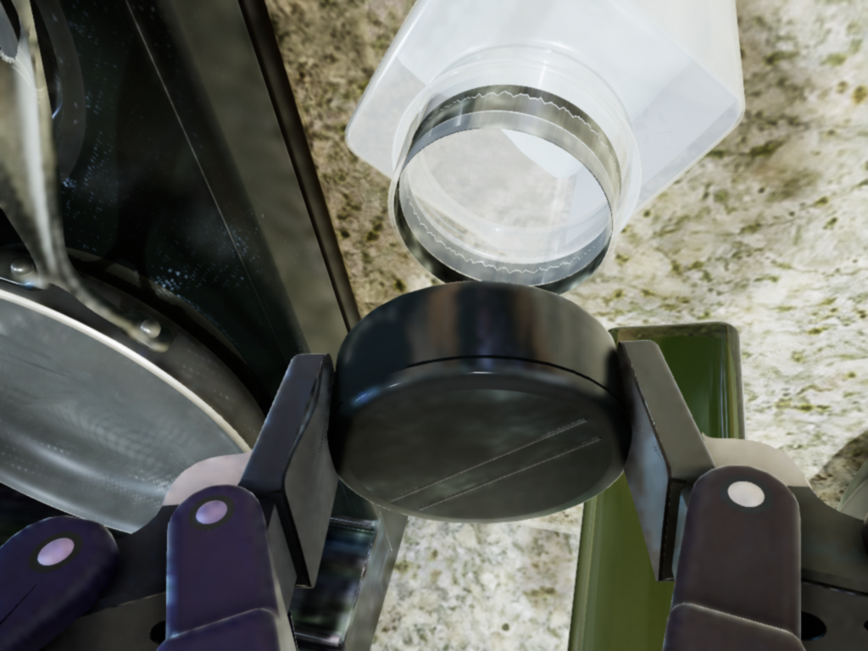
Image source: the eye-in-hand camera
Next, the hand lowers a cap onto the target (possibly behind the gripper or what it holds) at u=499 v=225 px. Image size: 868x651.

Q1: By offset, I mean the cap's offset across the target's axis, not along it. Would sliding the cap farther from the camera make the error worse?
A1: Yes

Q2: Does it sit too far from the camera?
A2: Yes.

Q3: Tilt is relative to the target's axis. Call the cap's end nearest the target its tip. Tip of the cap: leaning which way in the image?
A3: Left

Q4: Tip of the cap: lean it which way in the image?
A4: Right

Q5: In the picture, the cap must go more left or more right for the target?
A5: More left

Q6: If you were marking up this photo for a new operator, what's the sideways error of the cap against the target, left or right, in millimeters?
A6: Right, 3.2 mm
